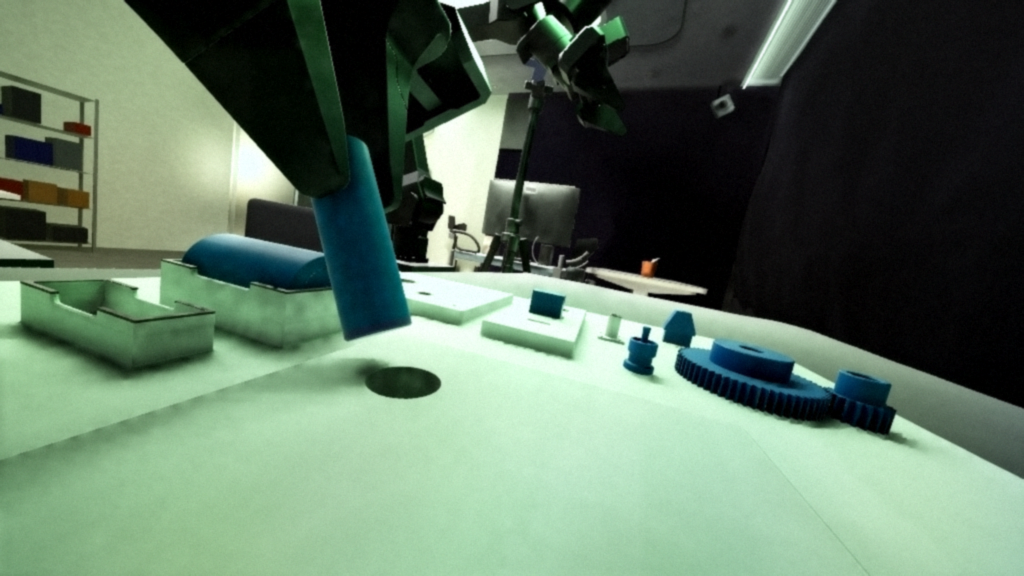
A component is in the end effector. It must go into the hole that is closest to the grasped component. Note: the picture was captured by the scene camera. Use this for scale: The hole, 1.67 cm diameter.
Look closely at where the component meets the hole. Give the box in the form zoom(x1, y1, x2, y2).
zoom(270, 120, 560, 410)
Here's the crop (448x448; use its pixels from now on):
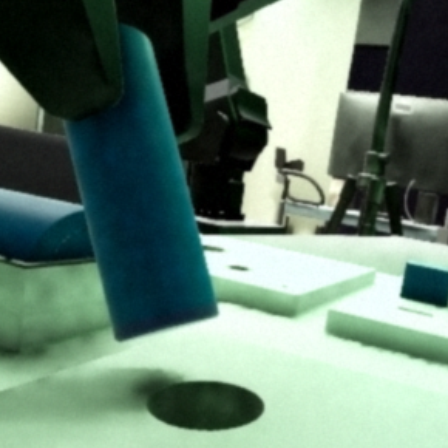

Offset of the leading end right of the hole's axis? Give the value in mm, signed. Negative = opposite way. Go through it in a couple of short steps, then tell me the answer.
Leading end at (170, 329), hole at (207, 402)
Gap along the axis ≈ 8.1 mm
Pushed straight in, it lands at (164, 376)
Its miss has a component of 46.9 px left
Scale that way ≈ 6.72 px/mm
Offset = 46.9 / 6.72 = 7.0 mm
So: -7.0

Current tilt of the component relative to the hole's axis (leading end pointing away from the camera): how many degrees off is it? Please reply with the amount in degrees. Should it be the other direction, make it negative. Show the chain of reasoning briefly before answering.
If it were straight, the component would be seen about 73° from end-on
It's seen about 92° from end-on
Its upper end leans 92 - 73 = 19° farther from the camera, so its leading end points closer to the camera
So: -19

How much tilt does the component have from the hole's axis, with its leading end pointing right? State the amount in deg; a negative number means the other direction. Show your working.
Leading end at (170, 329)
30 mm back along its center line: (127, 154)
If it were straight, that would be at (193, 143)
The difference has a component of 70.2 px left
At about 6.81 px/mm, that's 70.2 / 6.81 = 10.3 mm
Its upper end leans asin(10.3 / 30) = 20° that way, so its leading end points right
So: 20

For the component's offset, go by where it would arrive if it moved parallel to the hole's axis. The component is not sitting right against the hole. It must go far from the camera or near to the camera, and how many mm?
Near to the camera, by 9.2 mm.
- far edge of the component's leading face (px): (177, 329)
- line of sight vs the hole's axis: 65°
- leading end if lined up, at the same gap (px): (214, 351)
